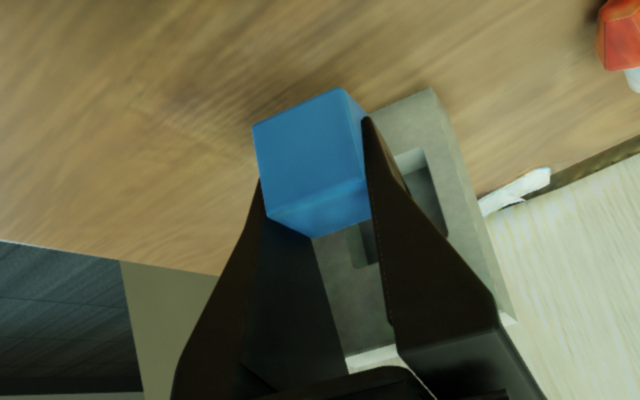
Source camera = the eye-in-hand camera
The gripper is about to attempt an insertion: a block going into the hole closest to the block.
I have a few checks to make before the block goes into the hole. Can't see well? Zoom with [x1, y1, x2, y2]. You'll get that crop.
[300, 100, 530, 330]
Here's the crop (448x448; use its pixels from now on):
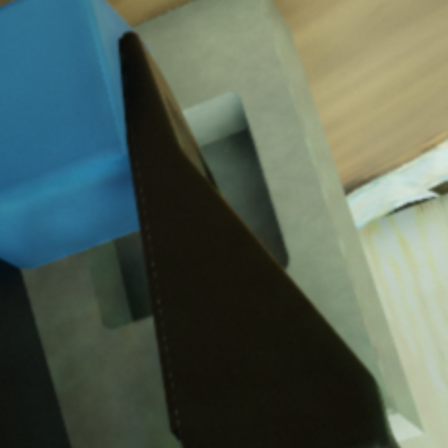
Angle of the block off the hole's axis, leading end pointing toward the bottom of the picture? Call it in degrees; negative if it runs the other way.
-1
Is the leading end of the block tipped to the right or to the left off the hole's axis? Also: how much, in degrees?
left, 1 degree
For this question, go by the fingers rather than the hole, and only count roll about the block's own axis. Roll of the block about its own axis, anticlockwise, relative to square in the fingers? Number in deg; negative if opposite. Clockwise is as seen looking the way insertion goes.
1
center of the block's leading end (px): [87, 158]
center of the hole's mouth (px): [171, 209]
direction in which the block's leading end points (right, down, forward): [0.44, 0.28, 0.85]
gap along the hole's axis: 29.2 mm
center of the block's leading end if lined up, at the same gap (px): [107, 156]
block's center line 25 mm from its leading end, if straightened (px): [17, 101]
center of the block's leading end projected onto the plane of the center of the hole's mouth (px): [153, 210]
